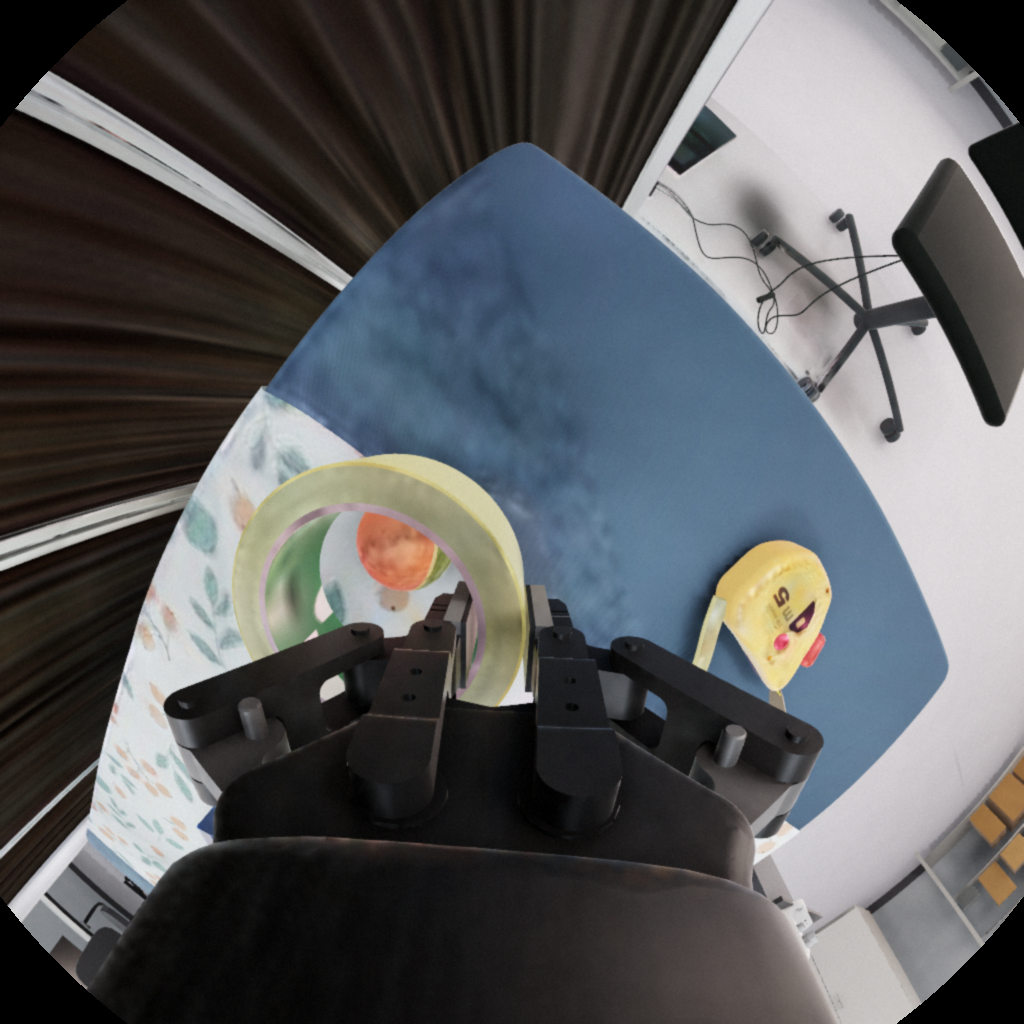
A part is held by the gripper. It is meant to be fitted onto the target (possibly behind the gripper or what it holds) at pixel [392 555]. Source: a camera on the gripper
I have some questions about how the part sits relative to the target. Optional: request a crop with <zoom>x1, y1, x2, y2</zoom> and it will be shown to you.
<zoom>200, 380, 590, 770</zoom>
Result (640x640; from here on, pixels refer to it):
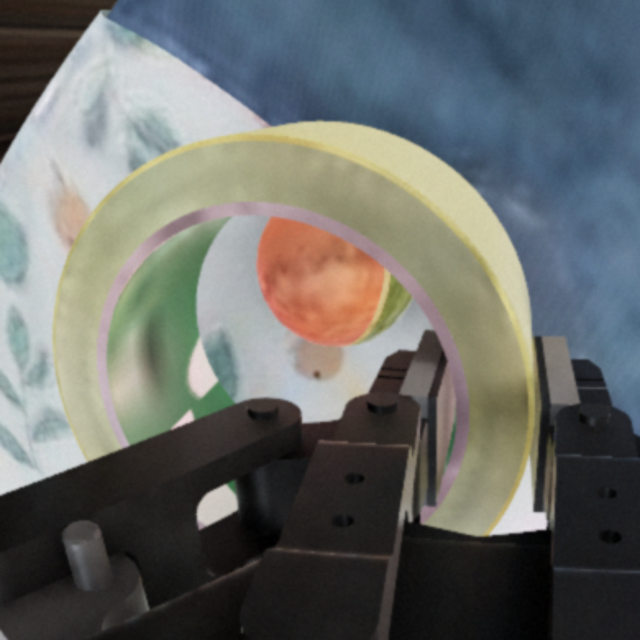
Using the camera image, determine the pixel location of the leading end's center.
(327,325)
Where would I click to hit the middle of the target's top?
(315,288)
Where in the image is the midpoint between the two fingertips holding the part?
(492,388)
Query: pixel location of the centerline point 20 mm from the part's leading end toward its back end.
(306,353)
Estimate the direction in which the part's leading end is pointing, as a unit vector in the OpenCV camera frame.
[0.01, -0.18, 0.98]
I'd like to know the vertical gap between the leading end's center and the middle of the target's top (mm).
10.3
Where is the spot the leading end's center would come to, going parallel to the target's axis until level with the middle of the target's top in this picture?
(337,312)
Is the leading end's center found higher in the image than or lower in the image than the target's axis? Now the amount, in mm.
6.8 mm lower
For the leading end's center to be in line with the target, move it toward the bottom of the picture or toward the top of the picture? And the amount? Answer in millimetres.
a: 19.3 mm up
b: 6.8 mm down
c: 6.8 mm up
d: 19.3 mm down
c
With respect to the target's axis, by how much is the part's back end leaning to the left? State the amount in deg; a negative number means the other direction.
0
